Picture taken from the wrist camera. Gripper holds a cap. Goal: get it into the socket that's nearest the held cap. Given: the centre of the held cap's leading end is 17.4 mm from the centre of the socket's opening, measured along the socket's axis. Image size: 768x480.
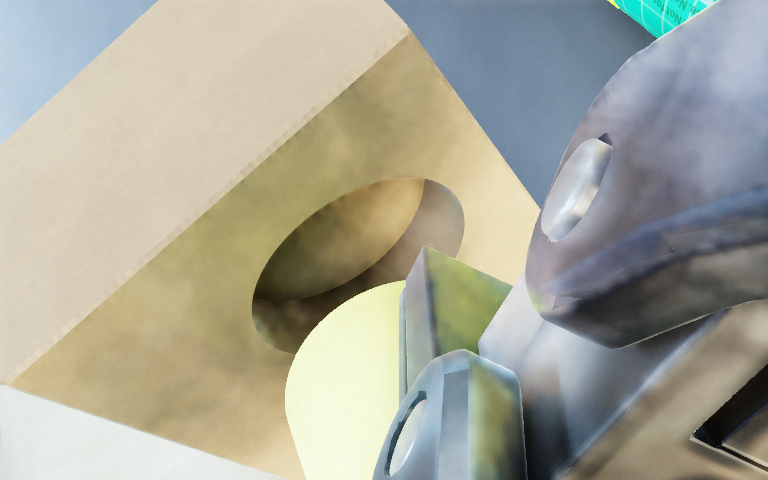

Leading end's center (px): (402, 383)
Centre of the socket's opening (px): (362, 271)
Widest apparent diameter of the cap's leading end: 238 px
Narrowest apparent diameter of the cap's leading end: 187 px
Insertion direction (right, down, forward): [-0.48, -0.66, 0.58]
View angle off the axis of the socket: 55 deg
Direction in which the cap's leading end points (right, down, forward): [-0.28, -0.43, 0.86]
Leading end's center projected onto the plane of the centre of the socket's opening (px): (340, 289)
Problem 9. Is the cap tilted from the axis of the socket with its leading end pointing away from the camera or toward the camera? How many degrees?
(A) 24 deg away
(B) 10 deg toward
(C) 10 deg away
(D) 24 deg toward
A
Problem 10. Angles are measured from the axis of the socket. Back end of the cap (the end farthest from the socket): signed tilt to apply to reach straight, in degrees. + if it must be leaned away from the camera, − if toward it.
24°
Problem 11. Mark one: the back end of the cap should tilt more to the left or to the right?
right
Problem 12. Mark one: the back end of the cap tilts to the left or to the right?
left
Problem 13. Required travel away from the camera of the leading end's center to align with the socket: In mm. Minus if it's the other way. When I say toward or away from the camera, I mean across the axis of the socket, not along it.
-0.4
